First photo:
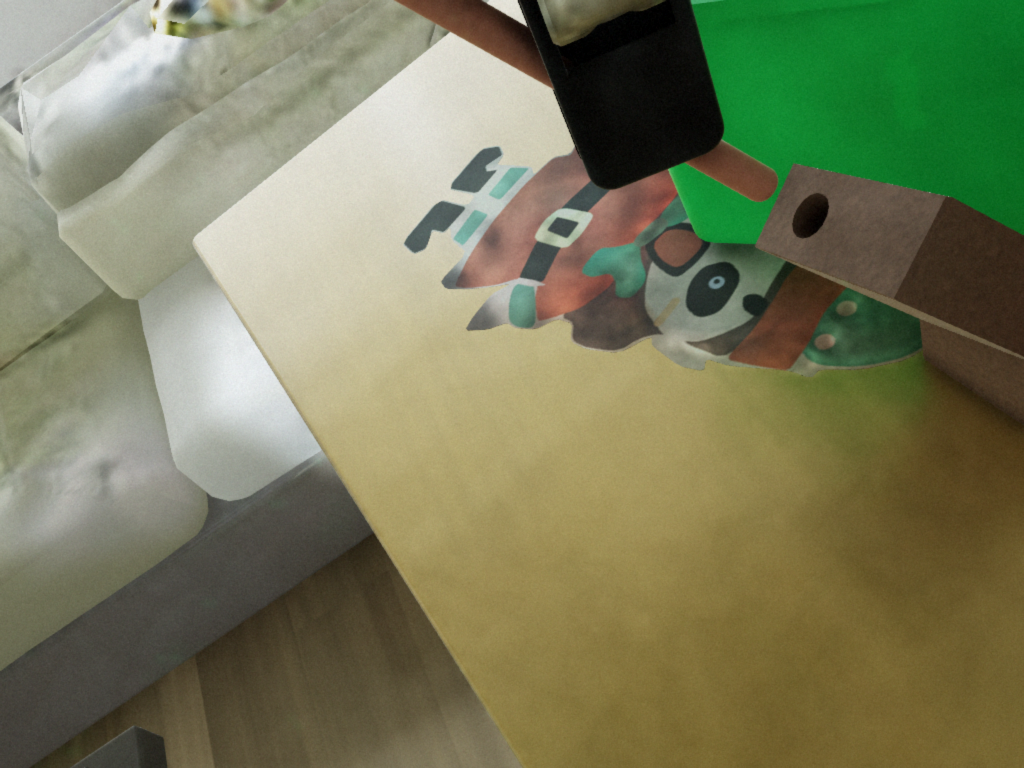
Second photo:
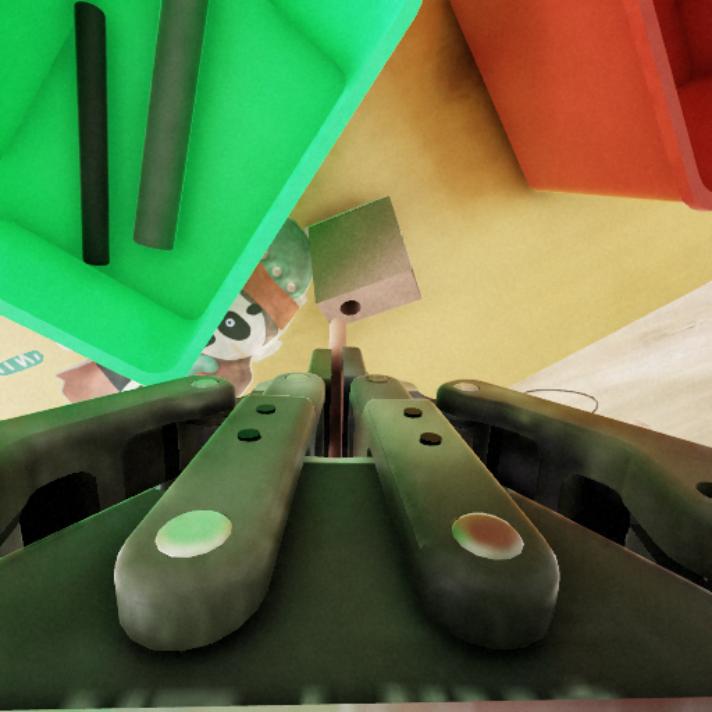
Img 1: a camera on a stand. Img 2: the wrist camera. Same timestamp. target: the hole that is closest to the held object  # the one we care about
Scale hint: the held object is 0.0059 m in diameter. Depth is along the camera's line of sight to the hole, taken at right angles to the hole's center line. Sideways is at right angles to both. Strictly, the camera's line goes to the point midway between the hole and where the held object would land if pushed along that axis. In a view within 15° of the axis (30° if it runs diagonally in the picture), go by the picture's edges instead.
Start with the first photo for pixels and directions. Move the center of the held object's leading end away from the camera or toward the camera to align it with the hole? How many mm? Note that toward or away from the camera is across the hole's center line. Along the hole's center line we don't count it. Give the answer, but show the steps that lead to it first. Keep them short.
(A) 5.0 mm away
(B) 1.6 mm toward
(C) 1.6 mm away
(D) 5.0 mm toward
The first photo: leading end at (770, 189), hole at (810, 215)
The second photo: leading end at (338, 321), hole at (350, 307)
Let g be the gap along the axis, d the offset away from the first photo's camera, and s the offset downward in the first photo
s ≈ -1.1 mm
In the first photo it looks 7.8 mm out along the axis: 0.78 g + 0.62 d = 7.8
In the second photo it looks -5.1 mm across the axis (right is positive): -0.99 d + 0.14 s = -5.1
Solving: g = 6.0 mm, d = 5.0 mm
Answer: D
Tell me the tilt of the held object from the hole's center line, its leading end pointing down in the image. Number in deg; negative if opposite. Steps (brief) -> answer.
Leading end at (770, 189)
50 mm back along its center line: (513, 43)
If it were straight, that would be at (514, 67)
The difference has a component of 22.2 px up in the image
At about 7.18 px/mm, that's 22.2 / 7.18 = 3.1 mm
Its tail end leans asin(3.1 / 50) = 4° that way, so its leading end points down in the image
Answer: 4
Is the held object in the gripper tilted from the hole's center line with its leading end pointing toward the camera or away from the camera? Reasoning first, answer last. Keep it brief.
If it were straight, the held object would be seen about 54° from end-on
It's seen about 61° from end-on
Its tail end leans 61 - 54 = 7° away from the camera, so its leading end points toward the camera
Answer: Toward
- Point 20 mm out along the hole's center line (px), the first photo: (718, 172)
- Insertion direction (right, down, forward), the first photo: [0.87, 0.26, 0.42]
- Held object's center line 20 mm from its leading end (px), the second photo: (337, 366)
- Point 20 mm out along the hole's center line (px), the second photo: (357, 350)
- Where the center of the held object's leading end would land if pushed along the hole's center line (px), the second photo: (336, 309)
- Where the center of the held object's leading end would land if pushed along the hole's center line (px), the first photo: (796, 202)
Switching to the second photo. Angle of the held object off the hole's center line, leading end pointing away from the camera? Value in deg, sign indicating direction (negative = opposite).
2
